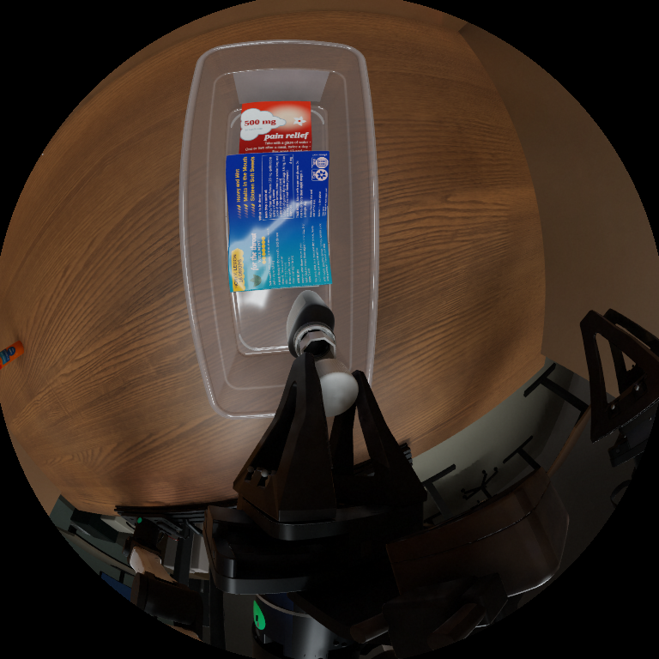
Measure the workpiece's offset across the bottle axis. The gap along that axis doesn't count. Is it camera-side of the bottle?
No.

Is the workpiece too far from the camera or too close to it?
Too far from the camera, by 5.8 mm.

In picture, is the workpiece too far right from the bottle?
No

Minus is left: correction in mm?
2.4 mm

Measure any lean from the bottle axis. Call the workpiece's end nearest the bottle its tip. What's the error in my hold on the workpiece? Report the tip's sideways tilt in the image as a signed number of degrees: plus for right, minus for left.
-6°
